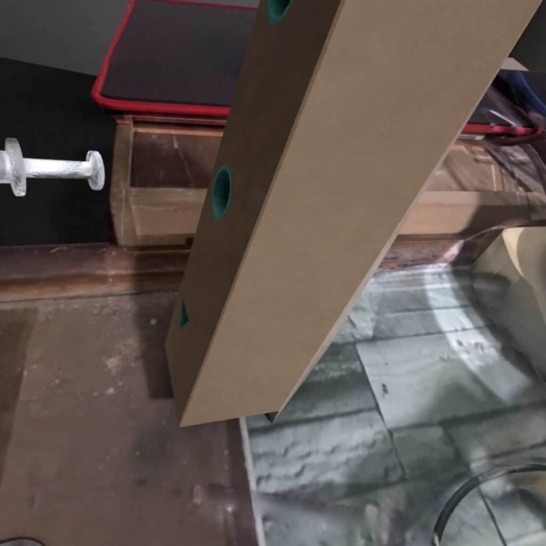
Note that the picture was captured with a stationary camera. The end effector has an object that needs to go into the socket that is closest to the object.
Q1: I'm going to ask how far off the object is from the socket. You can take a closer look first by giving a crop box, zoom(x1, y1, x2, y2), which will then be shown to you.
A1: zoom(0, 10, 340, 350)
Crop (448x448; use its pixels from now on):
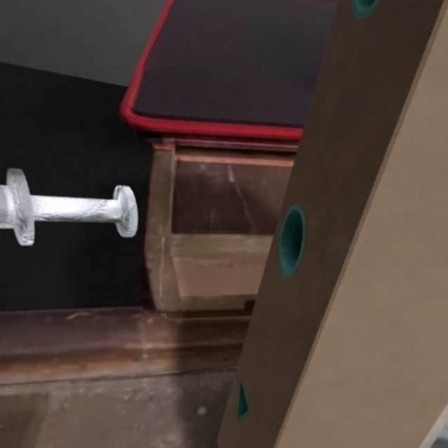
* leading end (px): (128, 211)
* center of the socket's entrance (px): (290, 241)
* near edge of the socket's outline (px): (301, 243)
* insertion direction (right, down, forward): [0.87, 0.06, 0.49]
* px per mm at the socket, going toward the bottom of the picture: 4.2
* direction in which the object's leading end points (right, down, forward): [0.72, -0.16, 0.67]
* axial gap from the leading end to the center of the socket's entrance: 0.0348 m
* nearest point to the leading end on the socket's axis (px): (128, 211)
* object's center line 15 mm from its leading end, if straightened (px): (38, 195)
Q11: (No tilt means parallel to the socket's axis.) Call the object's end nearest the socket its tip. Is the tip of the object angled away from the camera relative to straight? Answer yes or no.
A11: yes
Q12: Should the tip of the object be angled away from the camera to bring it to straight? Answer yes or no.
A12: no
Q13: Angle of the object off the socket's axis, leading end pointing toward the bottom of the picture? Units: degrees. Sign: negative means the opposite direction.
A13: -8.6
